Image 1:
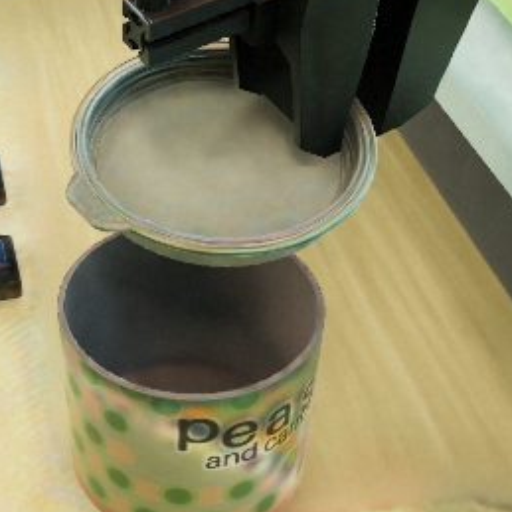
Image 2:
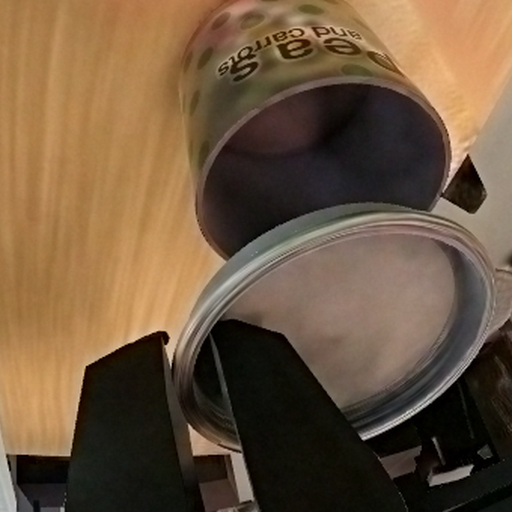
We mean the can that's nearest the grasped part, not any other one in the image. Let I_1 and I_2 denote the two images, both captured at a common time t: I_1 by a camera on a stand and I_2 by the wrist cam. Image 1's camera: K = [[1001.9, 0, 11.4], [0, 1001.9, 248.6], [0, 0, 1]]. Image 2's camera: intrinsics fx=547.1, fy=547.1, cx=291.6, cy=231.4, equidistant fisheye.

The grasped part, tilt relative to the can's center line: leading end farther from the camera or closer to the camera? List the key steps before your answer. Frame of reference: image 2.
Leading end at x=332, y=327
10 mm back along its center line: x=350, y=365
If it were straight, that would be at x=346, y=370
The difference has a component of 3.3 px closer to the camera
At about 2.4 px/mm, that's 3.3 / 2.4 = 1.4 mm
Its back end leans asin(1.4 / 10) = 8° that way, so its leading end points farther from the camera
So: farther
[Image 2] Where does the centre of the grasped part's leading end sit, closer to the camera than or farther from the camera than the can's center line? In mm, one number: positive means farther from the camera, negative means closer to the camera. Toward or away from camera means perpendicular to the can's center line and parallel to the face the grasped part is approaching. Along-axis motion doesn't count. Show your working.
Image 2: leading end at x=332, y=327, can at x=329, y=194
Image 1: leading end at x=216, y=165, can at x=188, y=299
Let g be the gap along the axis, d the offset away from image 2's camera, and s the offset to the right in image 2
s ≈ -9.4 mm
In image 2 it looks 24.4 mm out along the axis: 0.71 g + 0.7 d + 0.04 s = 24.4
In image 1 it looks 5.4 mm across the axis (right is positive): -0.76 d - 0.65 s = 5.4
Solving: g = 34.0 mm, d = 0.9 mm
So: 0.9
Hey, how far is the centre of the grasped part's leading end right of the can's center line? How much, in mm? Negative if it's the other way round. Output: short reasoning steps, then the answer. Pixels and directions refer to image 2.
Leading end at x=332, y=327, can at x=329, y=194
Gap along the axis ≈ 33.8 mm
Pushed straight in, it lands at x=292, y=210
Its miss has a component of 40.1 px left
Scale that way ≈ 4.25 px/mm
Offset = 40.1 / 4.25 = 9.4 mm
So: -9.4
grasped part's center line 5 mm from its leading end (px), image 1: x=218, y=149
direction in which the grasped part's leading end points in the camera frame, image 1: [0.08, 0.64, 0.76]
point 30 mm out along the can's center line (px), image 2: x=370, y=293
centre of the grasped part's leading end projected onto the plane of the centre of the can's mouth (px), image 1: x=211, y=278
